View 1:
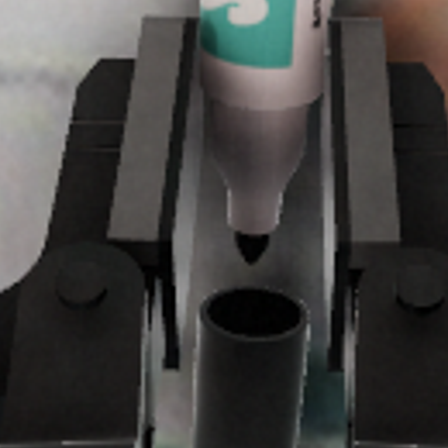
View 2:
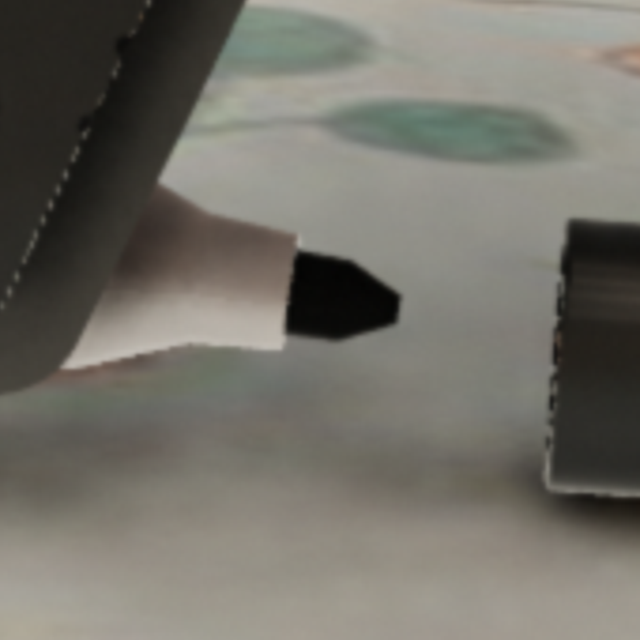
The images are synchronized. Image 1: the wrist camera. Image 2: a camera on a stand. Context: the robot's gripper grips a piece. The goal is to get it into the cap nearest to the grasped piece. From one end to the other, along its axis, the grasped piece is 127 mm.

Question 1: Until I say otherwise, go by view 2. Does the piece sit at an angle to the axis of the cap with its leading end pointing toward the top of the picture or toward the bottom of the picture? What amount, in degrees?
Down, 5°
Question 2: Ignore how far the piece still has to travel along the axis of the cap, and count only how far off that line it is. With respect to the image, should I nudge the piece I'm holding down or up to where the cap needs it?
down
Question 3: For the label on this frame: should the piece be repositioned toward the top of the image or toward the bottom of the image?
Bottom
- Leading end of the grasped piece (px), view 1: (250, 261)
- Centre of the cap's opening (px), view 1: (254, 312)
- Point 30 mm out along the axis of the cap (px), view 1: (269, 106)
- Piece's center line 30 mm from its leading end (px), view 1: (263, 55)
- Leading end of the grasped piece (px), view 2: (399, 309)
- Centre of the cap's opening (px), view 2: (555, 353)
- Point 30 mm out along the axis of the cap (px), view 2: (13, 312)
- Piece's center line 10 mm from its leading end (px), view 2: (217, 280)
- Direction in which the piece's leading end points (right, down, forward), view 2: [0.98, 0.16, 0.09]
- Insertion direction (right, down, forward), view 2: [1.00, 0.08, 0.05]
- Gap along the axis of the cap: 9 mm
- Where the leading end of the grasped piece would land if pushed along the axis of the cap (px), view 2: (558, 321)
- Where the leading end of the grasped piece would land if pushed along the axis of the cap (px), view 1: (246, 319)
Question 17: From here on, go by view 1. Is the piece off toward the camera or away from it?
toward
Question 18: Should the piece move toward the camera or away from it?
away
